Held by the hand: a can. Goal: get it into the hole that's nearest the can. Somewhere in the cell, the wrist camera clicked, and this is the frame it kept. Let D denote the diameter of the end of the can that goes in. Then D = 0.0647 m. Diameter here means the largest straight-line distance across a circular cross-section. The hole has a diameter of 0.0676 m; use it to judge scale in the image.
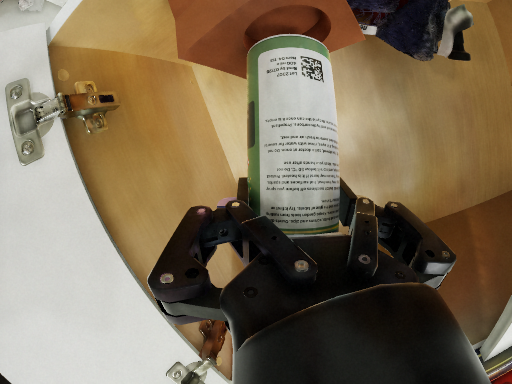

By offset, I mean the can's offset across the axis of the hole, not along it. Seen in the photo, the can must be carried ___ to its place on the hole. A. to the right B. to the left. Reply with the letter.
A
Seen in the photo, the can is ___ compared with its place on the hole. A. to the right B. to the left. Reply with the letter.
B
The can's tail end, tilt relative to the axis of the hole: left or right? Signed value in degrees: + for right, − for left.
-11
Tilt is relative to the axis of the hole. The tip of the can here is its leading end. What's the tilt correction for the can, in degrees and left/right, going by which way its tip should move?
11° left
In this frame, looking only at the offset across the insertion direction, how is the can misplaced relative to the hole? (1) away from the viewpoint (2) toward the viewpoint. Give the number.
1
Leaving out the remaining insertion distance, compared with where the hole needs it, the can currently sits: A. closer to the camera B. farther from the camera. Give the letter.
B
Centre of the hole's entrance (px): [288, 35]
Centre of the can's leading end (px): [288, 56]
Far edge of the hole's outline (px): [294, 55]
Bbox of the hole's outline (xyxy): [243, 4, 331, 58]
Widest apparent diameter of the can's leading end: 81 px
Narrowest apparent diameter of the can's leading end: 41 px
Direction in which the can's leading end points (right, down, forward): [-0.01, -1.00, -0.04]
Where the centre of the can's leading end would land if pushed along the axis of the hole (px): [284, 46]
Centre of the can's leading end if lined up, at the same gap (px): [291, 45]
